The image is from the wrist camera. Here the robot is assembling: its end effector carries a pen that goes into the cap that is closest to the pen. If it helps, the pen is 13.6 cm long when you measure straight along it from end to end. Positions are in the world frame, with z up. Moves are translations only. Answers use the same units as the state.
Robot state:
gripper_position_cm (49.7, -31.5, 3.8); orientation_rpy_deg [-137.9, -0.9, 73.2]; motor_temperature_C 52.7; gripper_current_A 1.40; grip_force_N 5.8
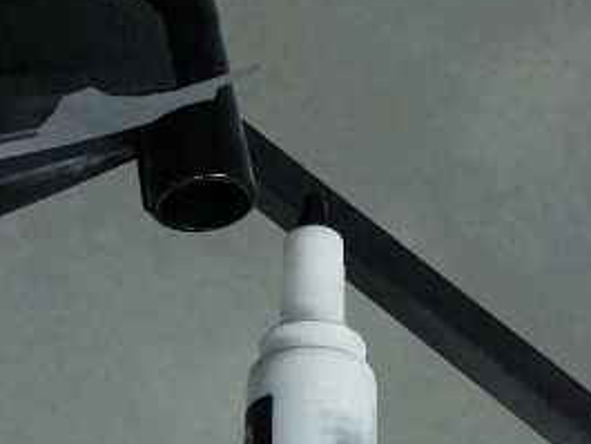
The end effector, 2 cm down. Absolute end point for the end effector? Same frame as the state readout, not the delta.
(49.7, -31.5, 1.8)
